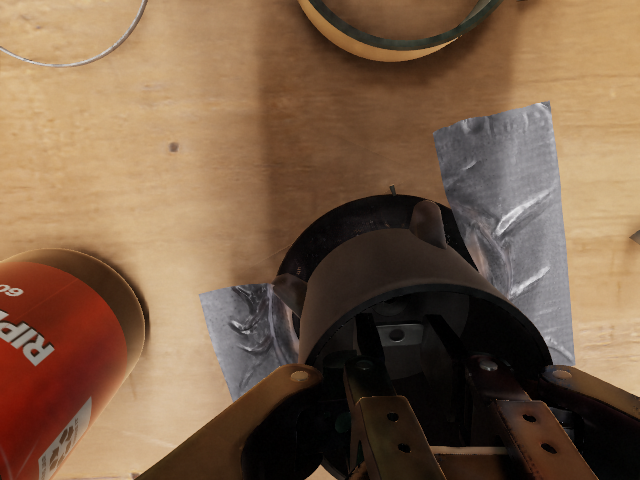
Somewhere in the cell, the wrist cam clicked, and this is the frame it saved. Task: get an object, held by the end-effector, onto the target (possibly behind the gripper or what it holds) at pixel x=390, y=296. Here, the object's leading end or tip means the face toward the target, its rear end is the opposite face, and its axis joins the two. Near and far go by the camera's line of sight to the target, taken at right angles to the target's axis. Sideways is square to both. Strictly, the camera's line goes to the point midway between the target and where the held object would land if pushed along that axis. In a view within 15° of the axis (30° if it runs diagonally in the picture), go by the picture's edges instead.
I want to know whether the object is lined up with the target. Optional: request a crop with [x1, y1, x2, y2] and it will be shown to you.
[330, 230, 450, 350]
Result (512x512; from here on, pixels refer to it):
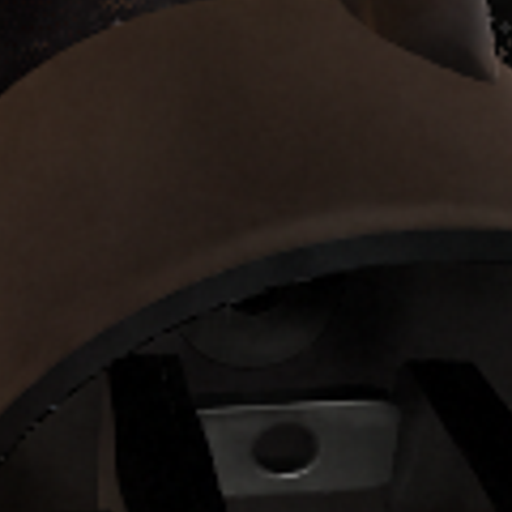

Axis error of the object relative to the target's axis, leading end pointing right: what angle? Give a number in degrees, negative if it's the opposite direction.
3

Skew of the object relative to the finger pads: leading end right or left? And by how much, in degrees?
Unclear from this view: probably between 24 deg left and 8 deg right. I'd look again from closer, or from another side.

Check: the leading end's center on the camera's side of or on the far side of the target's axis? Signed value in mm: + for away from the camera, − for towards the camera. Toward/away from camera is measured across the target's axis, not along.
5.2
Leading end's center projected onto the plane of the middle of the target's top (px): [241, 337]
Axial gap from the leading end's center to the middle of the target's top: 21.0 mm
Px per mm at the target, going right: 9.8

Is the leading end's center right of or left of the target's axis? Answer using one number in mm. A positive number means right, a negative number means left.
-3.6

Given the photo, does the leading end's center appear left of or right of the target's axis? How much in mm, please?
Left, 3.6 mm
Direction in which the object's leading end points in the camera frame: [0.00, -0.36, 0.93]
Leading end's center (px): [279, 432]
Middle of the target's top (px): [256, 281]
